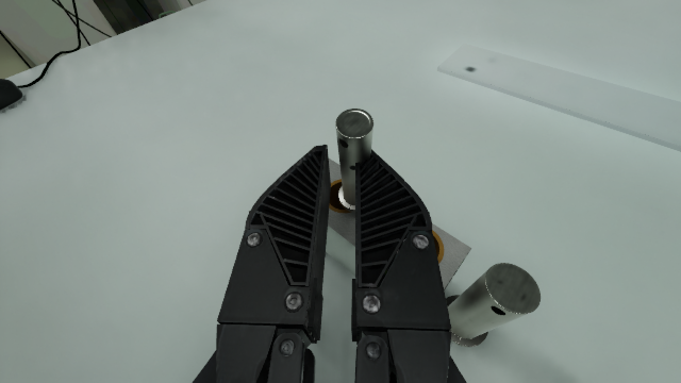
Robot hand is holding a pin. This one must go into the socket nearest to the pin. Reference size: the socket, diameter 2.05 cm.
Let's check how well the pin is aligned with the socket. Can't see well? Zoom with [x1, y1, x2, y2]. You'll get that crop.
[240, 50, 450, 260]
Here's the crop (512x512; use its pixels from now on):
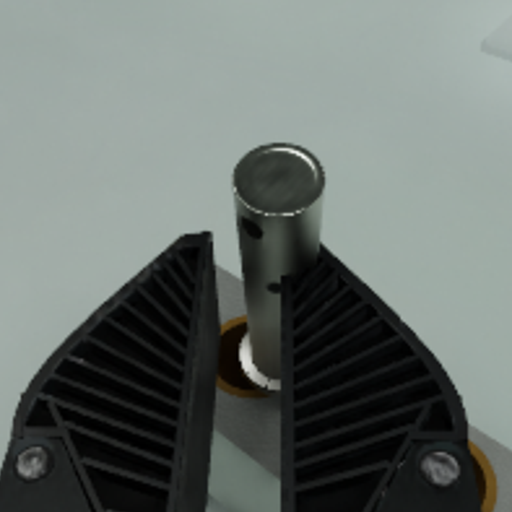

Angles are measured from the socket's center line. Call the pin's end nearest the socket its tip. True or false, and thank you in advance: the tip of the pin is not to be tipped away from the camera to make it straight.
True

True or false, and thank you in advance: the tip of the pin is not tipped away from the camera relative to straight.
False

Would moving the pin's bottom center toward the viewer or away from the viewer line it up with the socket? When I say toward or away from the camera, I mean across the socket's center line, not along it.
away

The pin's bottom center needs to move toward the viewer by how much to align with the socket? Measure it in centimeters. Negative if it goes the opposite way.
-0.4

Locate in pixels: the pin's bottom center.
[280, 357]

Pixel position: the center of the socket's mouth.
[254, 354]

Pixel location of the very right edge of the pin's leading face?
[322, 355]

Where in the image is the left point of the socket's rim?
[211, 356]

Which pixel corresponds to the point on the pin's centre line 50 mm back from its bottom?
[279, 233]

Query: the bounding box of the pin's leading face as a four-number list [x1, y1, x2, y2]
[239, 320, 322, 396]

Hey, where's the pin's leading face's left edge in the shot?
[239, 360]

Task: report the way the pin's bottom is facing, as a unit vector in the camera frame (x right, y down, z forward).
[0.06, 0.42, 0.90]

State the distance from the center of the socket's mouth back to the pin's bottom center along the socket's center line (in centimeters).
0.4 cm

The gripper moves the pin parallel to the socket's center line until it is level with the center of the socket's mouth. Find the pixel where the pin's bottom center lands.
[280, 366]
